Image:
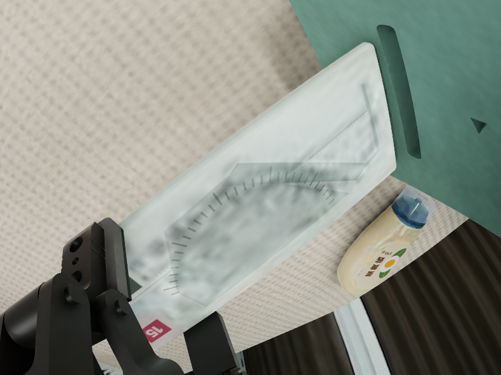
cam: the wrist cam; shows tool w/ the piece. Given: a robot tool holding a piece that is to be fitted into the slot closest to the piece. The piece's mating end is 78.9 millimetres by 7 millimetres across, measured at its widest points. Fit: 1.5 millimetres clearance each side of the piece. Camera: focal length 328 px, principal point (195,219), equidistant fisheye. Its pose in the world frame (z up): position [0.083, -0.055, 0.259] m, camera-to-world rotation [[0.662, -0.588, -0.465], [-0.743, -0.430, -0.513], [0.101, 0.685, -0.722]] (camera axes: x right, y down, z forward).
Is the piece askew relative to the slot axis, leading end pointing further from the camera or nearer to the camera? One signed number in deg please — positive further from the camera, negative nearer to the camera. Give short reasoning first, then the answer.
If it were straight, the piece would be seen about 54° from end-on
It's seen about 56° from end-on
Its back end leans 56 - 54 = 2° further from the camera, so its leading end points nearer to the camera
Answer: -2
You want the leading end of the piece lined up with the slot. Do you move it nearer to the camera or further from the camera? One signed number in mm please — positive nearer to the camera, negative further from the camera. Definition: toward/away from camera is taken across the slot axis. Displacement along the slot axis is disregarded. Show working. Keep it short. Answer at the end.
Leading end at (385,110), slot at (404,99)
Gap along the axis ≈ 7.9 mm
Pushed straight in, it lands at (393,102)
Its miss has a component of 9.3 px further from the camera
Scale that way ≈ 1.16 px/mm
Offset = 9.3 / 1.16 = 8.0 mm
Answer: +8.0
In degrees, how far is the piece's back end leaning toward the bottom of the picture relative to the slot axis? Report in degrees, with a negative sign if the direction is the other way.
-7
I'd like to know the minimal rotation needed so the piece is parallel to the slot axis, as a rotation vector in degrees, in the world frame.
[3, 6, 3]
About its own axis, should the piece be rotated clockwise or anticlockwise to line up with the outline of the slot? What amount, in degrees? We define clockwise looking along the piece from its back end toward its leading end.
anticlockwise, 1°
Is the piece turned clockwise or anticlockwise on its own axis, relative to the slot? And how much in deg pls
clockwise, 1°
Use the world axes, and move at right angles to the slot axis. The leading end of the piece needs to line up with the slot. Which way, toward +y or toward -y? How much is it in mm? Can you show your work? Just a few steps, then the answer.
Move toward the bottom of the picture ≈ 3.2 mm, along [0.11, -0.71, 0.69]
Move further from the camera ≈ -8.0 mm, along [-0.44, -0.66, -0.61]
y: 3.2 × -0.71 + -8.0 × -0.66 = 3.0 mm
Answer: +y, 3.0 mm
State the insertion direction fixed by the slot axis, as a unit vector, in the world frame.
[0.89, -0.23, -0.38]
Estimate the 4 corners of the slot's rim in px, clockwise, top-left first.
(374,24), (393,25), (421,160), (407,154)
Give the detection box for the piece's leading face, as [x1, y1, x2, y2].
[364, 40, 398, 168]
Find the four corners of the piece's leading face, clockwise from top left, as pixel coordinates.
(364,40), (375,42), (398,168), (390,163)
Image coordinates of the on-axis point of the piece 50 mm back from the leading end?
(315,166)
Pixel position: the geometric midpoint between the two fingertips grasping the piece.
(156,280)
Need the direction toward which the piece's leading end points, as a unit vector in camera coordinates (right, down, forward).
[0.80, -0.60, -0.06]
